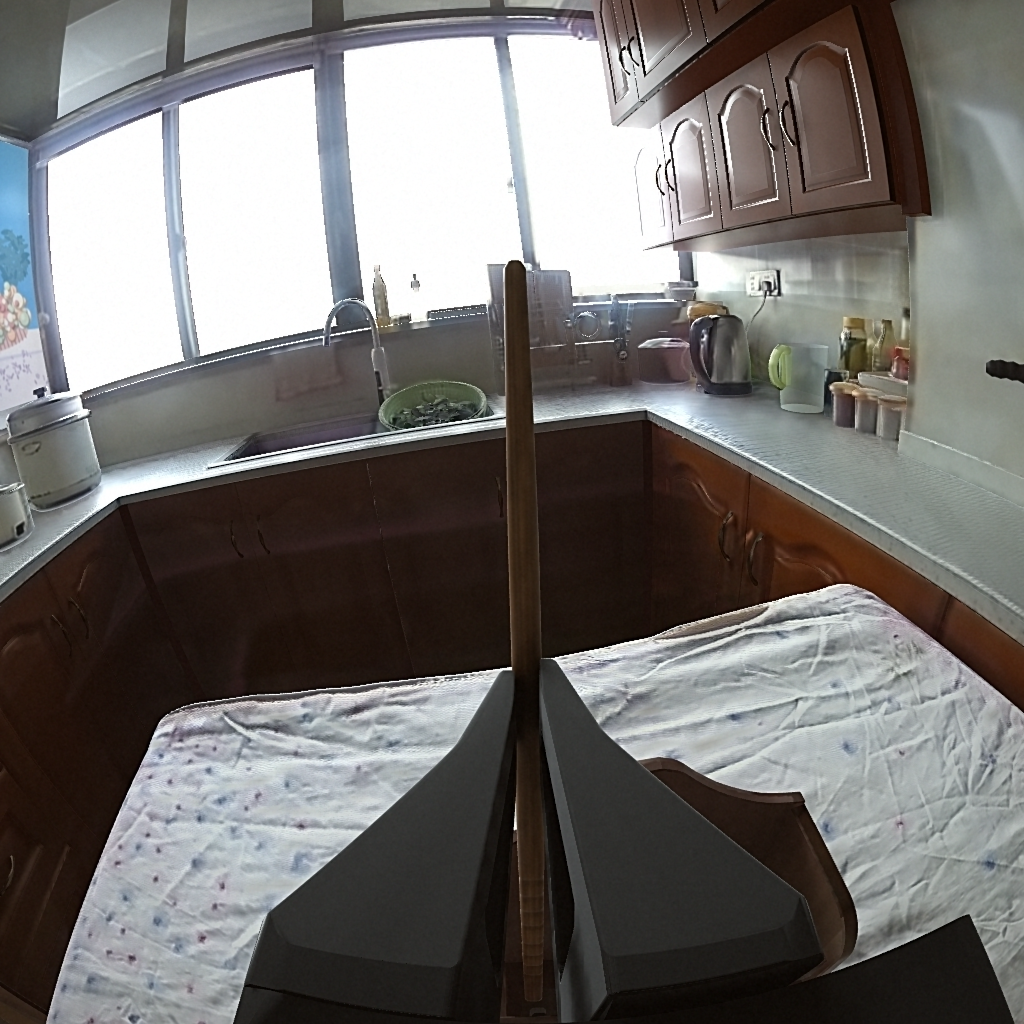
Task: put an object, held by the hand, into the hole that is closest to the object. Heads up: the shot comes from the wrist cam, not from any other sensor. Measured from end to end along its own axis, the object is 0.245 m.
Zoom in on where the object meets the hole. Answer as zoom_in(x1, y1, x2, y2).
zoom_in(490, 924, 590, 1024)
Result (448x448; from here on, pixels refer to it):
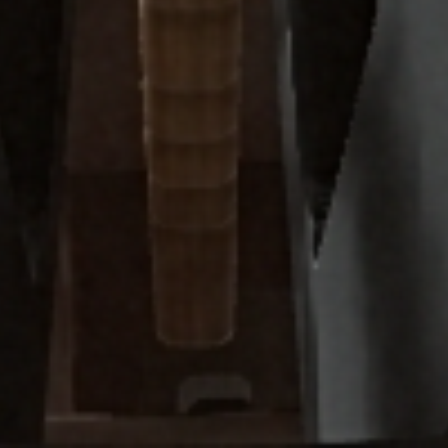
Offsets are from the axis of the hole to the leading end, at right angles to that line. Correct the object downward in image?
No
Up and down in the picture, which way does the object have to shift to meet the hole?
Up
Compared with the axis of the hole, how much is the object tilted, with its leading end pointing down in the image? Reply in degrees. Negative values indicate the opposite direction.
8
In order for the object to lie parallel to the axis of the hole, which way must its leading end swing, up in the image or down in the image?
up
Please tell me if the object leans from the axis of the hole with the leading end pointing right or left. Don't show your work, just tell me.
left
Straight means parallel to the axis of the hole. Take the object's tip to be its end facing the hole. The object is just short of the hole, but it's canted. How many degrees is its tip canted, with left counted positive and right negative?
+4°
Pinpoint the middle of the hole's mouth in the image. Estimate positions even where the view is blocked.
(214, 405)
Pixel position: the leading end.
(195, 317)
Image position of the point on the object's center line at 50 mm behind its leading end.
(190, 90)
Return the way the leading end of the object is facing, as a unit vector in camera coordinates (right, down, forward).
[0.03, 0.97, 0.25]
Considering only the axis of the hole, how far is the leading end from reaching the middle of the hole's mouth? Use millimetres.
Hard to tell from nearly end-on: roughly 29 to 59 mm. A look from the side would help.
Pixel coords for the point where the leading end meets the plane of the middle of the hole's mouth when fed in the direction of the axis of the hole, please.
(227, 417)
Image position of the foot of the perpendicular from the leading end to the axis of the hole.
(179, 302)
